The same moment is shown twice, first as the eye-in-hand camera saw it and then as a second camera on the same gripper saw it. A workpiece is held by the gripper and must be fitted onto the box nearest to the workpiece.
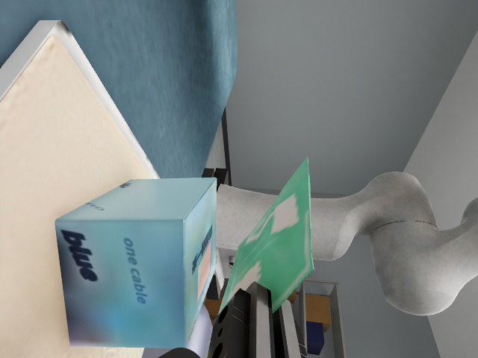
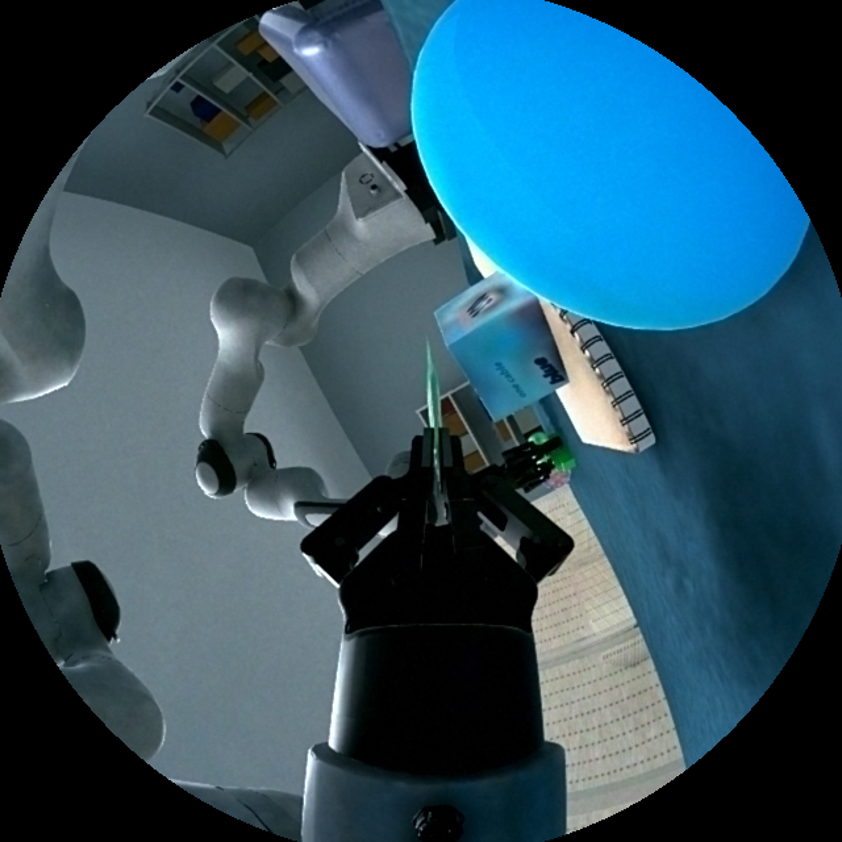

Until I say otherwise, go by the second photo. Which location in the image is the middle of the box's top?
[463, 364]
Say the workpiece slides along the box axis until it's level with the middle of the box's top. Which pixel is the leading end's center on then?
[473, 383]
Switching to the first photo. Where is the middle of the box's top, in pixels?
[204, 250]
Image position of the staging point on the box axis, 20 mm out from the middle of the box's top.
[236, 253]
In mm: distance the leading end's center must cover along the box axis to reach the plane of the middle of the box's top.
29.7 mm
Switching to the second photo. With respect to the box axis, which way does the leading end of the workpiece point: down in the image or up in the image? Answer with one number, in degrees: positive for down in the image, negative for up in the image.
25.0
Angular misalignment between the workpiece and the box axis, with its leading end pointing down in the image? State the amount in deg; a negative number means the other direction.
25.0
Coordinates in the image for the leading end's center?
[440, 402]
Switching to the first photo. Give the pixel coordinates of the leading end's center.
[251, 248]
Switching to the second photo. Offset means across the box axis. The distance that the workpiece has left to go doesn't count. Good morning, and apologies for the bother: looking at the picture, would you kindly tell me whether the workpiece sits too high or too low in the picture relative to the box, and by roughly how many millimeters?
Too low, by 16.2 mm
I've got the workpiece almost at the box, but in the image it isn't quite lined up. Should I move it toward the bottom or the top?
top
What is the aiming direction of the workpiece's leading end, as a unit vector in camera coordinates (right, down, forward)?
[1.00, -0.08, -0.03]
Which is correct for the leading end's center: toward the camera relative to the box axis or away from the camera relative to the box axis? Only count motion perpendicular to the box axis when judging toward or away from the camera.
Toward
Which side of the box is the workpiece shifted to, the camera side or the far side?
The camera side, 5.2 mm.
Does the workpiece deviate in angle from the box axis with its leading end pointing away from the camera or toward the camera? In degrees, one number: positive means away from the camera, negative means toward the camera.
13.1
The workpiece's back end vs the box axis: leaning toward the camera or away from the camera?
Toward
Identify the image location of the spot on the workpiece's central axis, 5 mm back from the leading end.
[433, 402]
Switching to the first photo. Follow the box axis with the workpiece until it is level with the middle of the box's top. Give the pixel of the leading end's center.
[198, 243]
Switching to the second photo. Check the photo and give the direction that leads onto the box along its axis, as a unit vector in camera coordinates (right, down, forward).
[0.84, -0.47, -0.28]
